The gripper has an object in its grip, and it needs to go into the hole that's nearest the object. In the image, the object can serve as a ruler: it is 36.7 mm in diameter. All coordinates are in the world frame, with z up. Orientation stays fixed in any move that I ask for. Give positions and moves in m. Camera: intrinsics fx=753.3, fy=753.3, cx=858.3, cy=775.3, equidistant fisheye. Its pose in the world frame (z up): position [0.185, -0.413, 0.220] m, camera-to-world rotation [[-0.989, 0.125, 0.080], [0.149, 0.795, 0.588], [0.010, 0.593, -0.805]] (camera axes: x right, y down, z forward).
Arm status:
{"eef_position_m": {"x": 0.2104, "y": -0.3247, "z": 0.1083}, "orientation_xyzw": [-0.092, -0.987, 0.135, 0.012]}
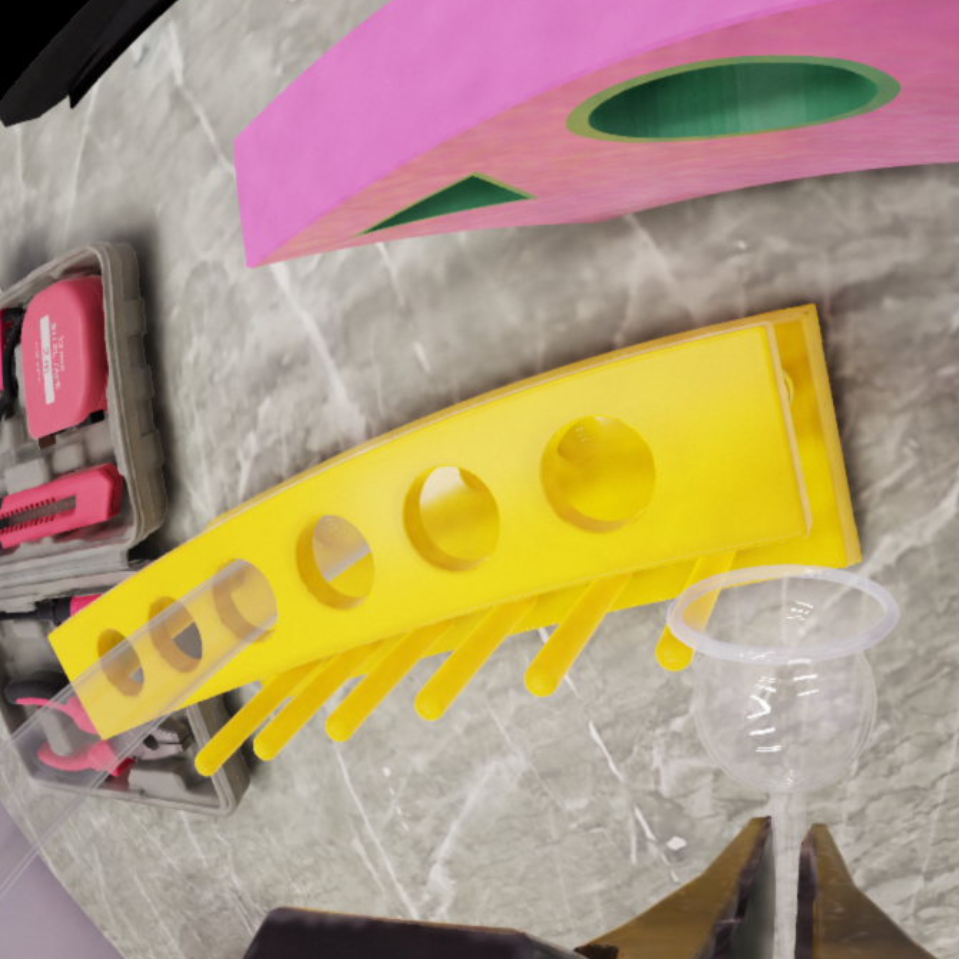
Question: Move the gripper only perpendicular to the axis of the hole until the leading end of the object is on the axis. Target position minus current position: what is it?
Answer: {"x": 0.0008, "y": -0.0001, "z": -0.0057}
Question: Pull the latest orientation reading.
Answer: [-0.092, -0.987, 0.135, 0.012]
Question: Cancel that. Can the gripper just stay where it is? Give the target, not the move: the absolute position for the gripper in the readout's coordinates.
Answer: {"x": 0.2104, "y": -0.3247, "z": 0.1083}
